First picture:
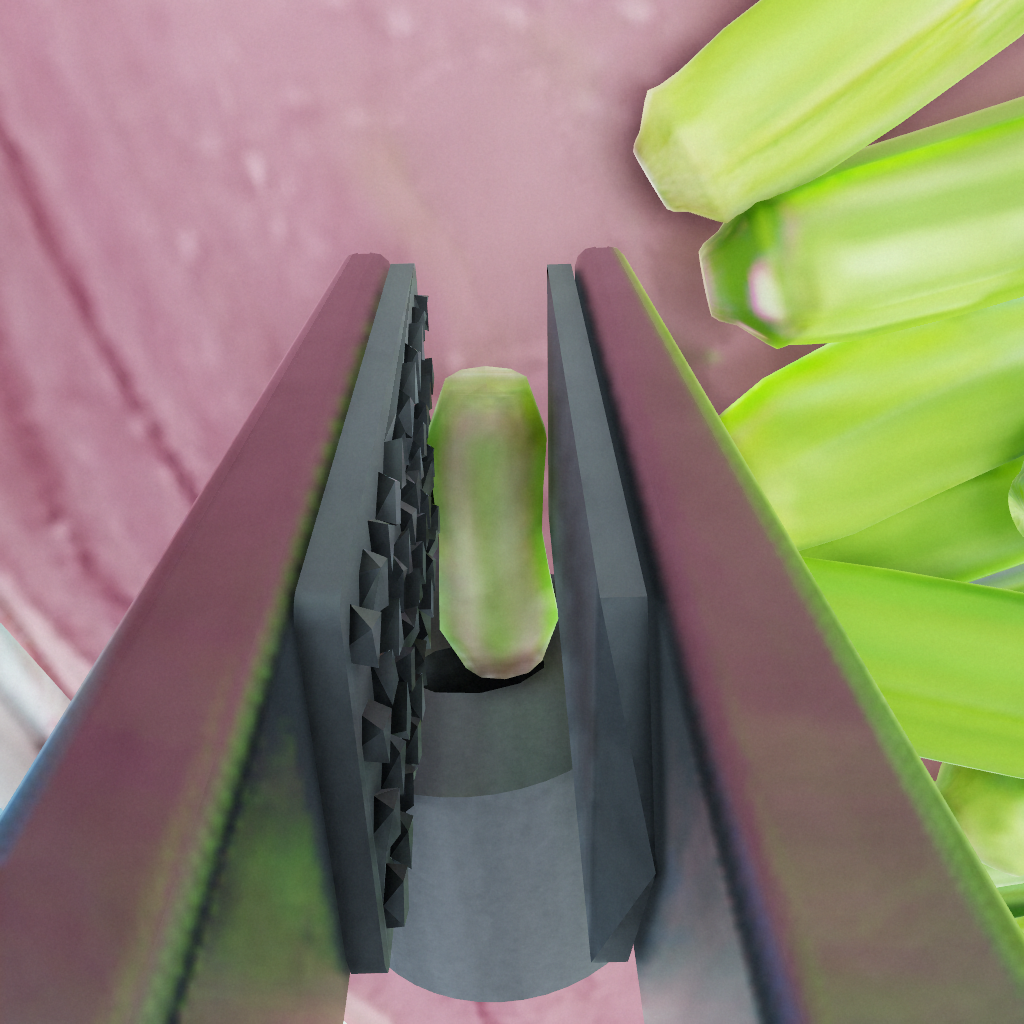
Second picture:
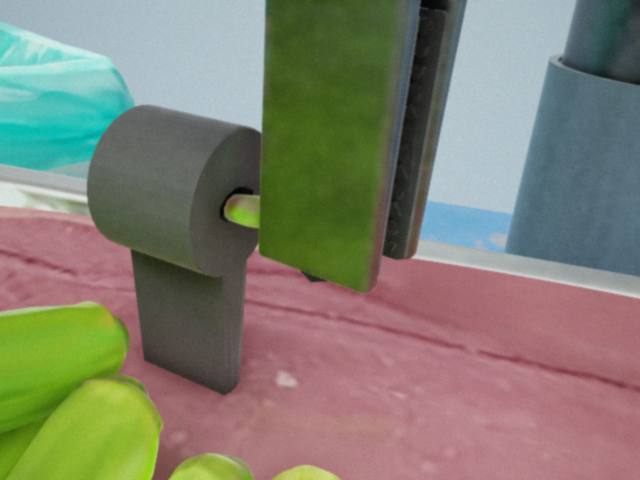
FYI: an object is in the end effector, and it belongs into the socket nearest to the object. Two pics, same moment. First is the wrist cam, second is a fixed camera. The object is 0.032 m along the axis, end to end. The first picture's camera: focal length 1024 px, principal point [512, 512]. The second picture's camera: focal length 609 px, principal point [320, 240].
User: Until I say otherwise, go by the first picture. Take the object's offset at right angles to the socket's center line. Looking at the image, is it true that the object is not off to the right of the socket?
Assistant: No

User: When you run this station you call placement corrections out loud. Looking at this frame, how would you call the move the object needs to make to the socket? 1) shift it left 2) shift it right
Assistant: 1

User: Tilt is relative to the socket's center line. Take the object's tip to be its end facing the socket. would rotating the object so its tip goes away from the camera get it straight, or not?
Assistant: no
